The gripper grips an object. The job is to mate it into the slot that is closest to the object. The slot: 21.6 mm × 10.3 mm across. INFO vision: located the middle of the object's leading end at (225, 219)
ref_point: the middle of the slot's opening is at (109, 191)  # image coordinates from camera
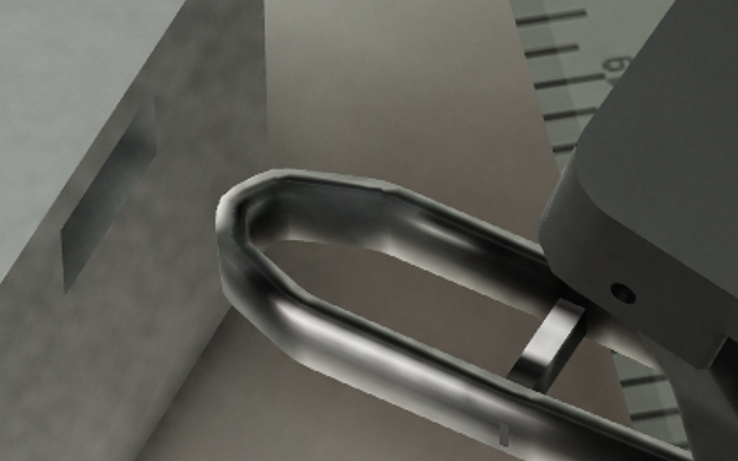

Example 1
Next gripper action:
Swing the object's back end 5 degrees up in the image and 4 degrees farther from the camera, pivoting on its leading end. Turn it 4 degrees clockwise, as seen from its back end. Move the object 1.2 mm down in the image and 2.7 mm farther from the camera. Then slide it straight in.
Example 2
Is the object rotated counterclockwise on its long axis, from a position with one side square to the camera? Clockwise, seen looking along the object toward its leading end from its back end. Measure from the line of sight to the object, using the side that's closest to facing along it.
No
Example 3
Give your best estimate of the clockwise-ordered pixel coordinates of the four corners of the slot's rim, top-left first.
(153, 87), (156, 153), (64, 296), (60, 230)
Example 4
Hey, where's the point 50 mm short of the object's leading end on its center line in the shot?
(650, 412)
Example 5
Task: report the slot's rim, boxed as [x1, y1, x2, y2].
[60, 87, 156, 296]
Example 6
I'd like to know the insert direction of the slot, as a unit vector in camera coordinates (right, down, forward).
[-0.90, -0.31, 0.29]
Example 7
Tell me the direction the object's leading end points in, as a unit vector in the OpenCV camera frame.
[-0.85, -0.39, 0.36]
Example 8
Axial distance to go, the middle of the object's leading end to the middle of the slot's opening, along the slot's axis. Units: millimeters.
13.7 mm
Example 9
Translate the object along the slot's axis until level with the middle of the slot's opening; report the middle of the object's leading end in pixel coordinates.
(105, 177)
